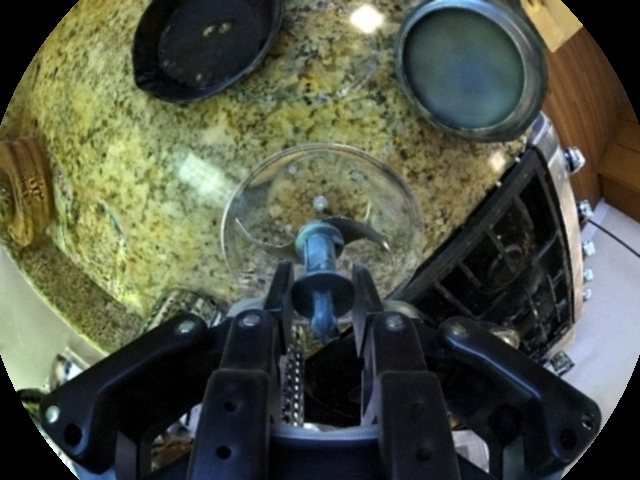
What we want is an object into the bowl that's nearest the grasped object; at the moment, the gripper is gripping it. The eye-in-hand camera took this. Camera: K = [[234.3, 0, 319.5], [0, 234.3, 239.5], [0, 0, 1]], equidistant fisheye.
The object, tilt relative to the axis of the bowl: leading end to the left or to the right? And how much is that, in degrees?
Right, 1.3 degrees

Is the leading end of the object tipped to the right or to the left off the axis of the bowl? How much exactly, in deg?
Right, 1.3 degrees

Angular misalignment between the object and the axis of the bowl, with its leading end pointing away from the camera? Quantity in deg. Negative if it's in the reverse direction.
-0.4

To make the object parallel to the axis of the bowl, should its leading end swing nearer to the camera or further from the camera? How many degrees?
Further, 0.4 degrees

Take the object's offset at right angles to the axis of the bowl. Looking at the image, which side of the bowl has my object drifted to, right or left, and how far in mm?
Left, 2 mm

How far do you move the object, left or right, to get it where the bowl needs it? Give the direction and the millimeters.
2 mm right

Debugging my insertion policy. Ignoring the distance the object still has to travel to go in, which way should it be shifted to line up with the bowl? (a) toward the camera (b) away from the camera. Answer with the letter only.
b
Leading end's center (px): (319, 238)
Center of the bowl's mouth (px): (323, 252)
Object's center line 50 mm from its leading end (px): (319, 291)
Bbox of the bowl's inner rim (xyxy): [224, 148, 419, 321]
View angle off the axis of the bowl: 30.7 degrees
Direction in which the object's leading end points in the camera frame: [0.00, -0.47, 0.88]
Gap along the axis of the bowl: 1 mm
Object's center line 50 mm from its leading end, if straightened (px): (322, 290)
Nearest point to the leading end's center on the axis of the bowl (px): (323, 253)
